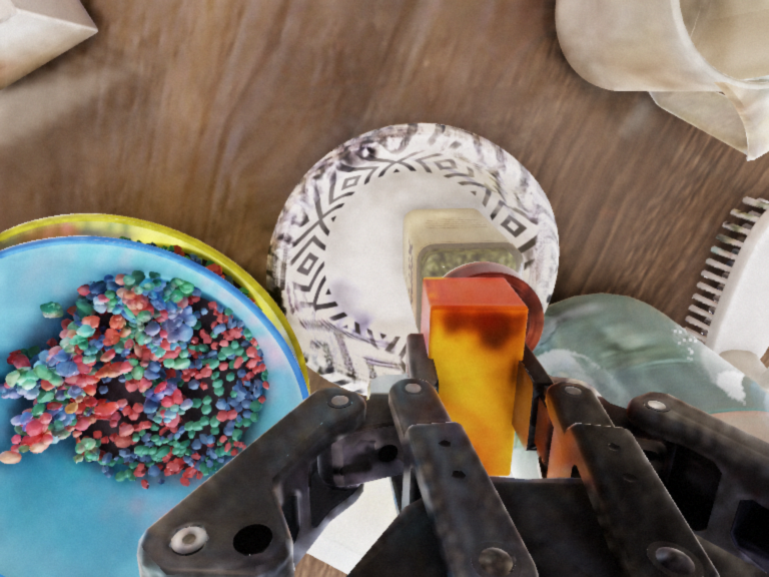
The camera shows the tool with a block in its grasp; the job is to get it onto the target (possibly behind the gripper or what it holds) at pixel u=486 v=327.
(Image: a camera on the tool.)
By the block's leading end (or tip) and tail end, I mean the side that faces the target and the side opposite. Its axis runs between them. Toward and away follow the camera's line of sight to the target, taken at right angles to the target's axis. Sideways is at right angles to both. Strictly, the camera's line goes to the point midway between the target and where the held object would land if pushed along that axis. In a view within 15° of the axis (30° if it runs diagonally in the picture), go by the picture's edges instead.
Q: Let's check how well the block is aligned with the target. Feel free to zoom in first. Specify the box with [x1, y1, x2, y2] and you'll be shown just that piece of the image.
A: [300, 200, 610, 510]
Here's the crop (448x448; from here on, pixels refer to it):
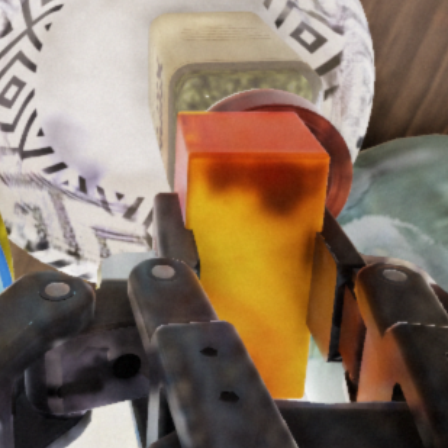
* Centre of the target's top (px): [269, 184]
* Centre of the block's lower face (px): [229, 223]
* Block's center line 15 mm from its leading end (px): [239, 252]
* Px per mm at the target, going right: 3.9
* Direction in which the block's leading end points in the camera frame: [-0.01, -0.32, 0.95]
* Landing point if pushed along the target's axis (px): [223, 207]
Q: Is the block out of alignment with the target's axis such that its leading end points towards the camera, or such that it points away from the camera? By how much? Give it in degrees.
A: 3.9° away
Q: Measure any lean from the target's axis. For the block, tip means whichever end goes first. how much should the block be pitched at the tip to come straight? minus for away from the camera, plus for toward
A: +3.9°
